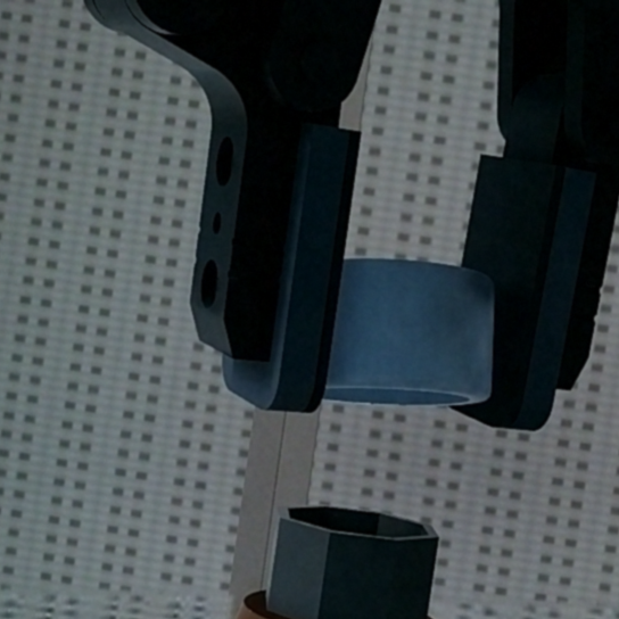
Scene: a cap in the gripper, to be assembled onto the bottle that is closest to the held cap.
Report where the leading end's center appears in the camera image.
[385, 396]
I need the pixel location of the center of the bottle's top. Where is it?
[357, 521]
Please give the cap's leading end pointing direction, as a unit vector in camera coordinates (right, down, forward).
[-0.03, 1.00, -0.07]
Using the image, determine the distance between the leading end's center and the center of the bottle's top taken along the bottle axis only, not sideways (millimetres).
18.6 mm
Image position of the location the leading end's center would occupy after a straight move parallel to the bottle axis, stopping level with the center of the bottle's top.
[366, 526]
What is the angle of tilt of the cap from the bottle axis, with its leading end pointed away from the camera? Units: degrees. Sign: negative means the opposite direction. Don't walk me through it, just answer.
-10.6
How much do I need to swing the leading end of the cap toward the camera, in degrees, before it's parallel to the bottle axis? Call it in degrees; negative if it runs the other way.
-10.6
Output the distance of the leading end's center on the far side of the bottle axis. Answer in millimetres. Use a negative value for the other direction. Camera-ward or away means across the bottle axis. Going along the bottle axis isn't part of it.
-3.2
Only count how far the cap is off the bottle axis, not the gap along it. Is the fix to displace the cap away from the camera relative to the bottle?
Yes
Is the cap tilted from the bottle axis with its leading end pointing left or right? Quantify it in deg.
right, 6.0°
